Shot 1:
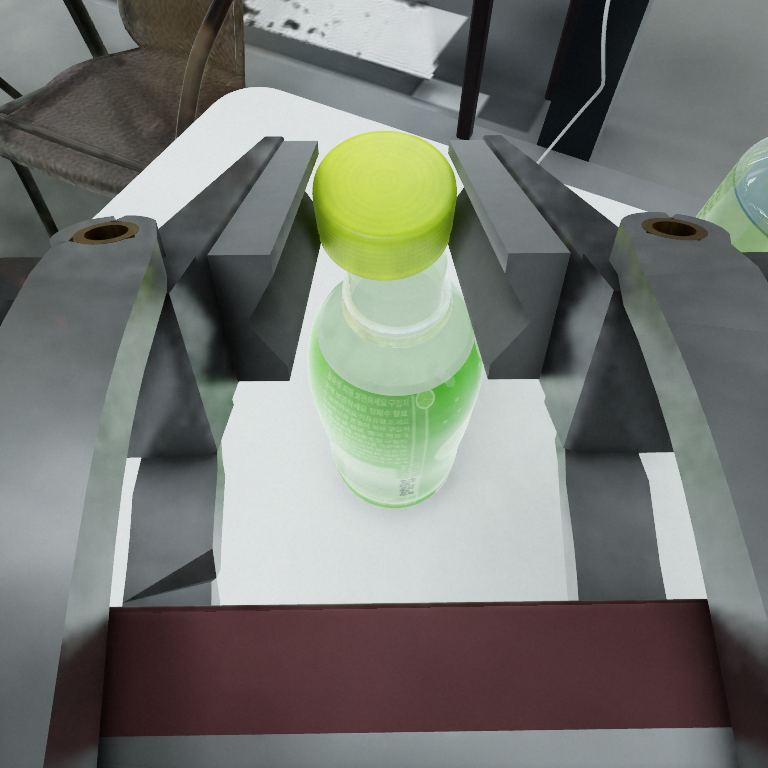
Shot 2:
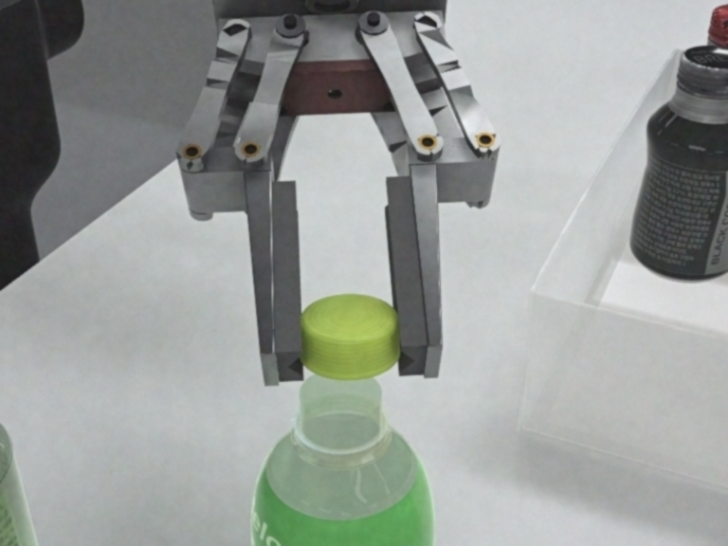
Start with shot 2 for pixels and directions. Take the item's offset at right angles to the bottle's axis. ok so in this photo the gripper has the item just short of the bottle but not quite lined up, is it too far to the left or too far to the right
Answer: too far to the right

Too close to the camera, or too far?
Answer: Too far.

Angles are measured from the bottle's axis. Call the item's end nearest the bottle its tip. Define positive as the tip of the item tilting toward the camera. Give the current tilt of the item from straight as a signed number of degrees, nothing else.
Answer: 5

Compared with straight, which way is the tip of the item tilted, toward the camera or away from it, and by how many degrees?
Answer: Toward the camera, 5°
